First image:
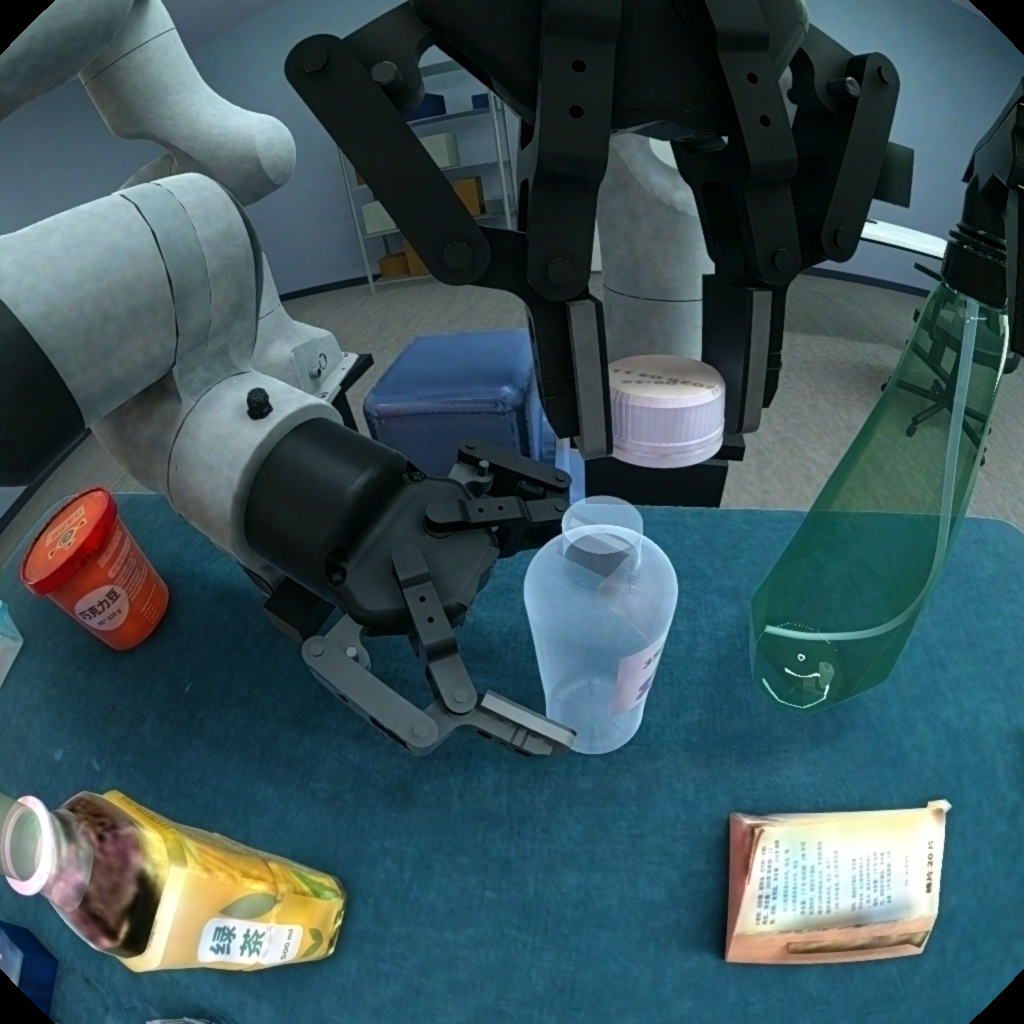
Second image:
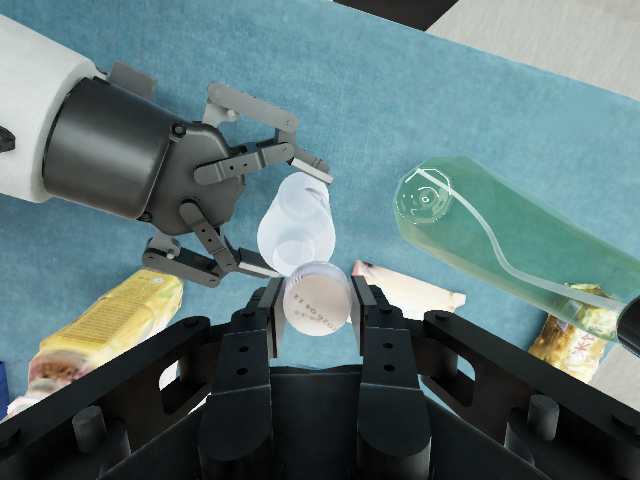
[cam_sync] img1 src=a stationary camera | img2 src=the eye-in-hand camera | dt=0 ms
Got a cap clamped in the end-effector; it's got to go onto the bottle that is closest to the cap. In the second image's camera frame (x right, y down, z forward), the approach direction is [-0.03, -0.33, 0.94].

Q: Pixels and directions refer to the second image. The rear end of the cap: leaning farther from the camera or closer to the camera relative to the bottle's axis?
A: closer

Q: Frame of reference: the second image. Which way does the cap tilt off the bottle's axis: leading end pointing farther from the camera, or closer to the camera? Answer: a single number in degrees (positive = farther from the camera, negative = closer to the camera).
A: 7

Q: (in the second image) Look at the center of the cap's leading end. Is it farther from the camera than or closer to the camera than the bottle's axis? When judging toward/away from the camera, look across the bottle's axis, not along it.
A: farther

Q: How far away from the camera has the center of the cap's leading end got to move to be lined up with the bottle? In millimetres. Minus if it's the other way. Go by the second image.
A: -3.0

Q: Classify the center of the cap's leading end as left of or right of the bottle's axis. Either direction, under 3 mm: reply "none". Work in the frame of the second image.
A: right

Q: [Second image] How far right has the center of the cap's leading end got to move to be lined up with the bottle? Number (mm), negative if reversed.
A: -14.5

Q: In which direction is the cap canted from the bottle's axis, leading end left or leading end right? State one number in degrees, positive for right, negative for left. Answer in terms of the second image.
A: 1
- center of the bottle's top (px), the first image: [602, 522]
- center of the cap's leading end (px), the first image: [659, 435]
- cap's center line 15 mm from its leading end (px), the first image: [660, 381]
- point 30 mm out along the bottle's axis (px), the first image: [603, 442]
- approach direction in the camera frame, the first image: [0.12, 0.72, 0.68]
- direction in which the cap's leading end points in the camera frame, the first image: [0.14, 0.80, 0.59]
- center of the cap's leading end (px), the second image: [317, 291]
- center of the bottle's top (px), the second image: [293, 259]
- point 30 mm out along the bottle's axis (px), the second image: [289, 282]
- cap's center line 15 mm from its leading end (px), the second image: [317, 303]
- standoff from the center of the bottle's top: 32.9 mm
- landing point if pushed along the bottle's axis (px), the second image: [316, 265]
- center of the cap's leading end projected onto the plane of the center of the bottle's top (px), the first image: [650, 524]

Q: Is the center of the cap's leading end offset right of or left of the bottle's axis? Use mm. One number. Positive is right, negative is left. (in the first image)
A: 14.8

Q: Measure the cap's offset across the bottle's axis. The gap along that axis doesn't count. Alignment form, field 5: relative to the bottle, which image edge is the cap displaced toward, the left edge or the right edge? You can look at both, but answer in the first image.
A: Right edge

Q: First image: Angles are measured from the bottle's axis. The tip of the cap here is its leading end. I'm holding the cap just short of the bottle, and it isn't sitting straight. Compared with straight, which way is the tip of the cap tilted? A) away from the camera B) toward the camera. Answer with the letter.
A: B

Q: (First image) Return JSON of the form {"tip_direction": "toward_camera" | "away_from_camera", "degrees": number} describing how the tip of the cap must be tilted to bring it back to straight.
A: {"tip_direction": "away_from_camera", "degrees": 6}
